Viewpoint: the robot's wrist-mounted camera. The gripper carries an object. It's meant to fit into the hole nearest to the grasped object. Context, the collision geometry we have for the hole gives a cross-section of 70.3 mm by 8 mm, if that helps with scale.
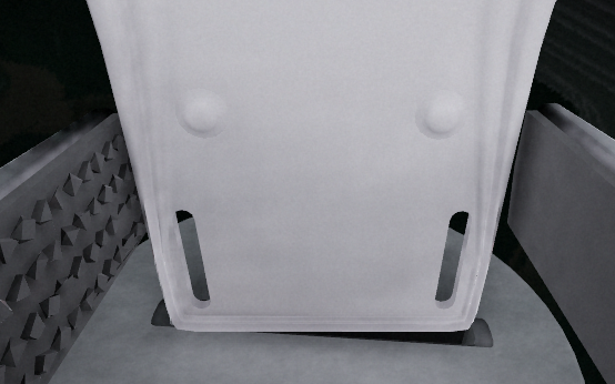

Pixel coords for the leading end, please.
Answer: (322, 322)
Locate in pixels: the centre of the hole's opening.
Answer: (323, 321)
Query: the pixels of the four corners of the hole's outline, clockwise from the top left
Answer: (177, 299), (469, 318), (477, 345), (166, 324)
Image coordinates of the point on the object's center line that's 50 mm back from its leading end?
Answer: (322, 113)
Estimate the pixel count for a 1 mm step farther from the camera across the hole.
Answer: 3.2
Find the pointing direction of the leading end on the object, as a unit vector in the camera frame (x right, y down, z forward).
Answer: [-0.01, 0.89, 0.46]
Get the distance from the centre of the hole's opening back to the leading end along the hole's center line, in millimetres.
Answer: 3 mm
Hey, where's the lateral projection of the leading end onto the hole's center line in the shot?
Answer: (324, 313)
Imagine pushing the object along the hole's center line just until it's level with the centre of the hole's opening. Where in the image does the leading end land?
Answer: (322, 331)
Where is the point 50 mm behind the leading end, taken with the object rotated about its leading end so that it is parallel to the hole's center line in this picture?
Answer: (339, 115)
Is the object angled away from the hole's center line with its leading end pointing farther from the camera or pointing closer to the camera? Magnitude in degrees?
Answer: closer, 1 degree
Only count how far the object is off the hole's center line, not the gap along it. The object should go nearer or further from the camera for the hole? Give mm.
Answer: Further, 3 mm.
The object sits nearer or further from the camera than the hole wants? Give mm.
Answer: Nearer, 3 mm.
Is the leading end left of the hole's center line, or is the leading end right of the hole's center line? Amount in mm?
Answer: 0 mm
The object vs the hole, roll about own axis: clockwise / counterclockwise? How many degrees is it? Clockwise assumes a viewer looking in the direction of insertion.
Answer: counterclockwise, 1 degree
